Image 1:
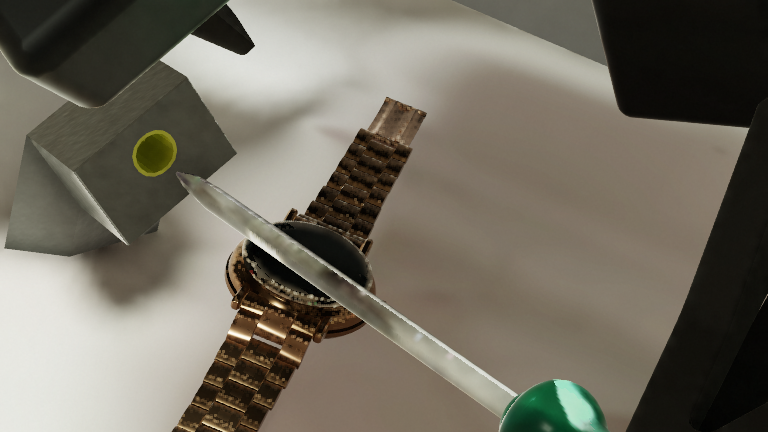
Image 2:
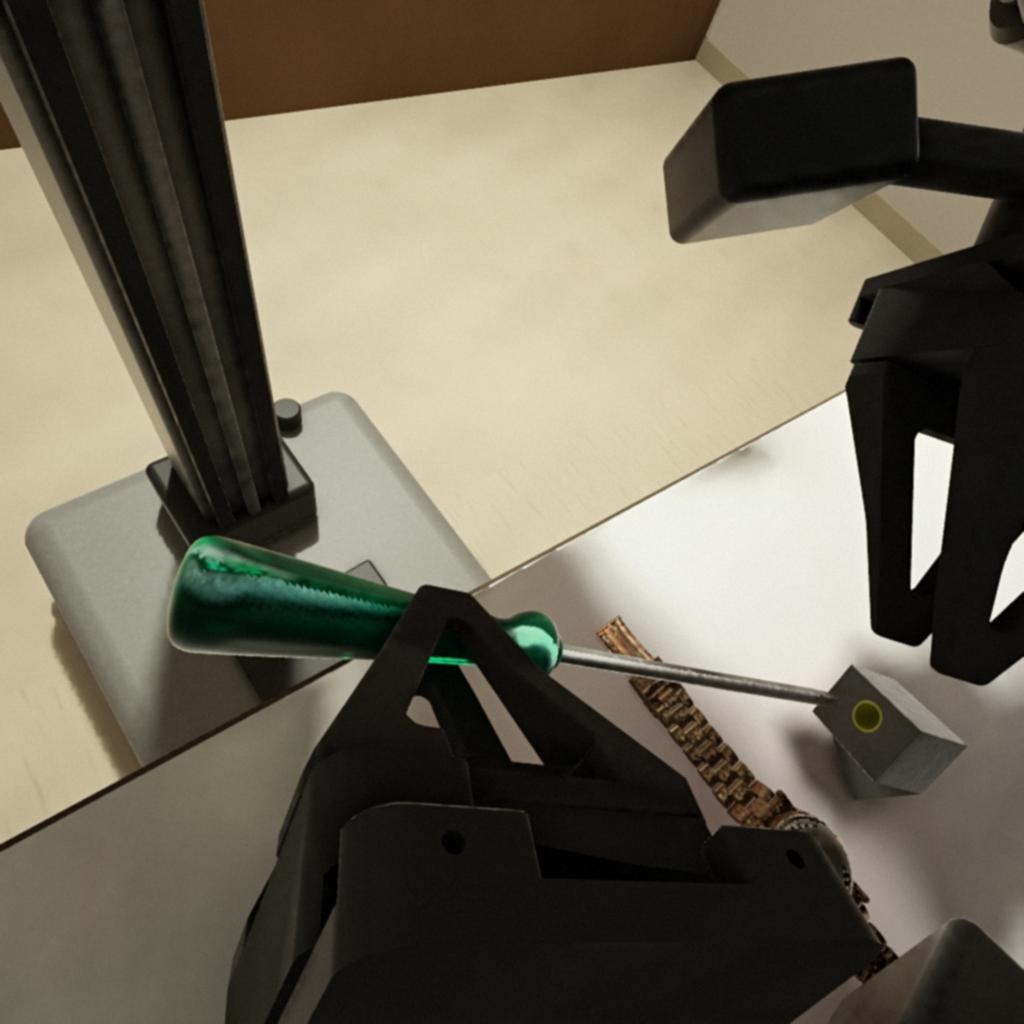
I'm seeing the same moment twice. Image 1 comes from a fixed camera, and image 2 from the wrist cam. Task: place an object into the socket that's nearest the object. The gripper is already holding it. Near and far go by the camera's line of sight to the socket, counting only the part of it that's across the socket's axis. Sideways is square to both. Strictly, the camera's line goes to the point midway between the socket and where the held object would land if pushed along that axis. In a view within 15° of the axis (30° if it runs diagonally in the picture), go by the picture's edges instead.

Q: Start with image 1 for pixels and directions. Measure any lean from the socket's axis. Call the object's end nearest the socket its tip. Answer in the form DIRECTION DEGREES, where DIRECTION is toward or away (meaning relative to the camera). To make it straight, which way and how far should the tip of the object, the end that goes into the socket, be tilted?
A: away 6
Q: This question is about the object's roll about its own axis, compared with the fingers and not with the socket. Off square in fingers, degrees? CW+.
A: -12°
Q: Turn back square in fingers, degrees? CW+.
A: +12°
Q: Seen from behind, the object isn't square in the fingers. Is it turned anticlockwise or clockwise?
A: anticlockwise
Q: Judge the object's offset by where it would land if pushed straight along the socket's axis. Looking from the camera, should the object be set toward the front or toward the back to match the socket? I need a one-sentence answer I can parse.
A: It should be set toward the back.
